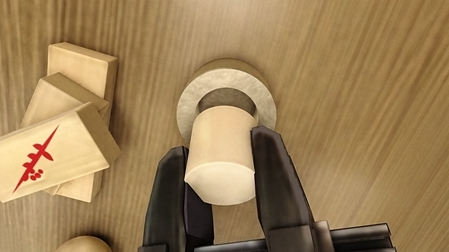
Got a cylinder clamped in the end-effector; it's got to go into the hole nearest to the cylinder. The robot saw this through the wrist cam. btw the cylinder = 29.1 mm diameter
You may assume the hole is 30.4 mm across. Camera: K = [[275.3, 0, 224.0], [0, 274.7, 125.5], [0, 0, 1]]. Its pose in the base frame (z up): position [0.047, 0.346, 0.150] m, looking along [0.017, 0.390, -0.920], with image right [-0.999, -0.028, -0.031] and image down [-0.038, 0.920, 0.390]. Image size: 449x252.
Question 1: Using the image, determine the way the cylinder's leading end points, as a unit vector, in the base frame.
[0.01, -0.37, -0.93]
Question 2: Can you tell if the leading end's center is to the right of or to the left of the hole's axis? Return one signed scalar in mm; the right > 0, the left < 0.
0
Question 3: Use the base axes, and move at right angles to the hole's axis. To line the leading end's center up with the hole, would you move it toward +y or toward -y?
-y
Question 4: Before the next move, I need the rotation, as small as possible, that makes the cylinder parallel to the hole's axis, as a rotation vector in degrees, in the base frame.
[22, 0, 0]
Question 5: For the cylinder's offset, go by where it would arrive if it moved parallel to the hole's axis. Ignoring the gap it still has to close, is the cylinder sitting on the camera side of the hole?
No
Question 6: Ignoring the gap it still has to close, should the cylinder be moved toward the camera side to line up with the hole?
Yes
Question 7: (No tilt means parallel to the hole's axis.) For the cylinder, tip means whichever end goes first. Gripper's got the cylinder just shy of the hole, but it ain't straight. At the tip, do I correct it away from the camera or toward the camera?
Away
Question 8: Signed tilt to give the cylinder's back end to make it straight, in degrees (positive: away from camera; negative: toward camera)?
-22°
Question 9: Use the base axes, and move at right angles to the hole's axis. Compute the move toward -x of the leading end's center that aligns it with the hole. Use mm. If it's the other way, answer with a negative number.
0
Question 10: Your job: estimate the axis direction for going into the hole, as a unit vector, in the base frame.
[0.00, 0.00, -1.00]
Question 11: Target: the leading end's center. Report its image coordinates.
[225, 129]
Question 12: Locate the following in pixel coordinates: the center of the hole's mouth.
[226, 118]
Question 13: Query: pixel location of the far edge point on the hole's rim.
[224, 146]
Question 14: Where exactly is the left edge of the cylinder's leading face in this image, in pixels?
[192, 127]
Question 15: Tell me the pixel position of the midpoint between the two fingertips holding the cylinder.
[223, 149]
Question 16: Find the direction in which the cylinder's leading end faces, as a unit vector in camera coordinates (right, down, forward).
[0.03, -0.71, 0.71]
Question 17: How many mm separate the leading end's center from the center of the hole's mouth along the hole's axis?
8 mm
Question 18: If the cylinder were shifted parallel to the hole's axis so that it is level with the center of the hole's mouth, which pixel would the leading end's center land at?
[225, 122]
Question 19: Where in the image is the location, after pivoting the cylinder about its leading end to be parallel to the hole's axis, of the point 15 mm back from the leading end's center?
[224, 144]
